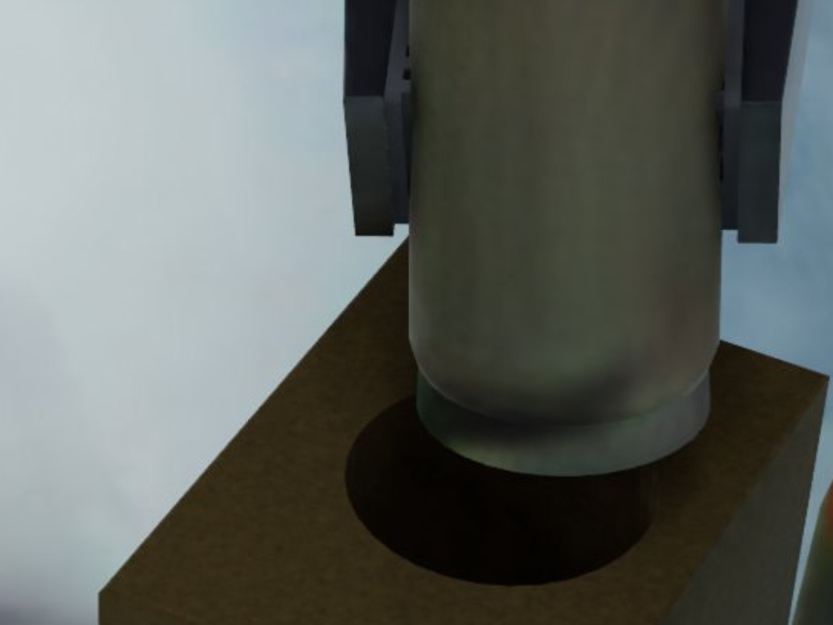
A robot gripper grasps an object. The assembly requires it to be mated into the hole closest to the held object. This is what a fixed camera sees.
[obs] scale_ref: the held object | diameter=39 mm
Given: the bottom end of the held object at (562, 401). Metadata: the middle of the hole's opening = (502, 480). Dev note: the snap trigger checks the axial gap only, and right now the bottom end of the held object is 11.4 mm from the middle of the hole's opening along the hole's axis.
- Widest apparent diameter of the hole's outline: 315 px
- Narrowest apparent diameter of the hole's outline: 203 px
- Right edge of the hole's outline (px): (660, 494)
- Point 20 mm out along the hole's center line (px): (512, 359)
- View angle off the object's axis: 60°
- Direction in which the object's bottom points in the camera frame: [0.04, 0.84, 0.53]
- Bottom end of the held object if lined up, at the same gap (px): (508, 411)
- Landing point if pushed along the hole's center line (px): (555, 469)
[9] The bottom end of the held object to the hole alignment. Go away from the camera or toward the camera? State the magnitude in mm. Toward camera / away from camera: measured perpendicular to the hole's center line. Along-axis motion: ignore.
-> Toward, 3 mm
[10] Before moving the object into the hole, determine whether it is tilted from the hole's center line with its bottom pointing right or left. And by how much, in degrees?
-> Right, 4°
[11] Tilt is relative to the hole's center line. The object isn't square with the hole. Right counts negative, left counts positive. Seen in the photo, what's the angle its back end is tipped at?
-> 4°
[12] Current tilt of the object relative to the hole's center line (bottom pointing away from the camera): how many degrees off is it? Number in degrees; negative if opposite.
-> -9
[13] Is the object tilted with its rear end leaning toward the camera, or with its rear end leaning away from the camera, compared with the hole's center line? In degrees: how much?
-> Away, 9°
